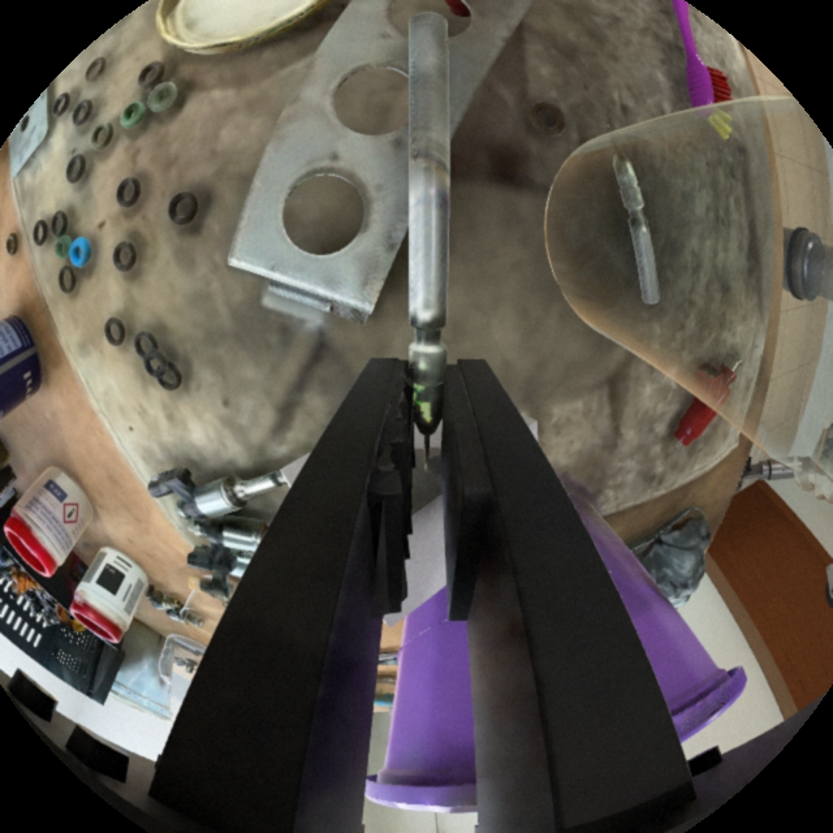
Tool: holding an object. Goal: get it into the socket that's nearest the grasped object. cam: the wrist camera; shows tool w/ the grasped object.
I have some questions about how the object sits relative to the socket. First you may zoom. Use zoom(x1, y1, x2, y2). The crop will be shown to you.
zoom(330, 370, 500, 540)
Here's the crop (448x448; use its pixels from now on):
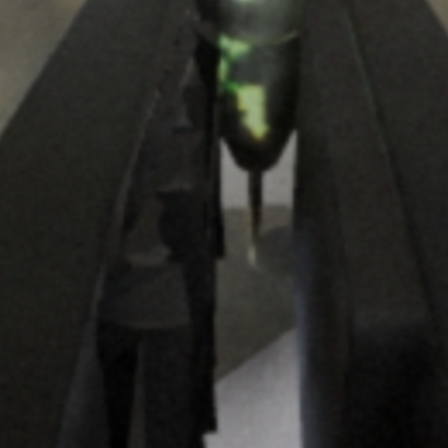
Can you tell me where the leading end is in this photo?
(254, 264)
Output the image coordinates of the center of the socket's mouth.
(286, 249)
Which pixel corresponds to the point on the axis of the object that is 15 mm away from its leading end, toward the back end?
(256, 131)
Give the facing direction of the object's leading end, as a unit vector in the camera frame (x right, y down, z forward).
[0.00, 0.86, 0.50]
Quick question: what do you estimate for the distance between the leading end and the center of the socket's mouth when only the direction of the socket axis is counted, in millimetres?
3.0
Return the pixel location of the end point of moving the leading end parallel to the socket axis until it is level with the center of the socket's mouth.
(260, 286)
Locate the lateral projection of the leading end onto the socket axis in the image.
(281, 227)
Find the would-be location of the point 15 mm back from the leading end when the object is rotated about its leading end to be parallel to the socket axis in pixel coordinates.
(219, 135)
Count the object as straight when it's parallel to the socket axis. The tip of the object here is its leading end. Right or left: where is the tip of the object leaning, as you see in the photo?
left
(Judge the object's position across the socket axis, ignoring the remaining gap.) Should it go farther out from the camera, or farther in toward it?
Farther out from the camera, 4.8 mm.
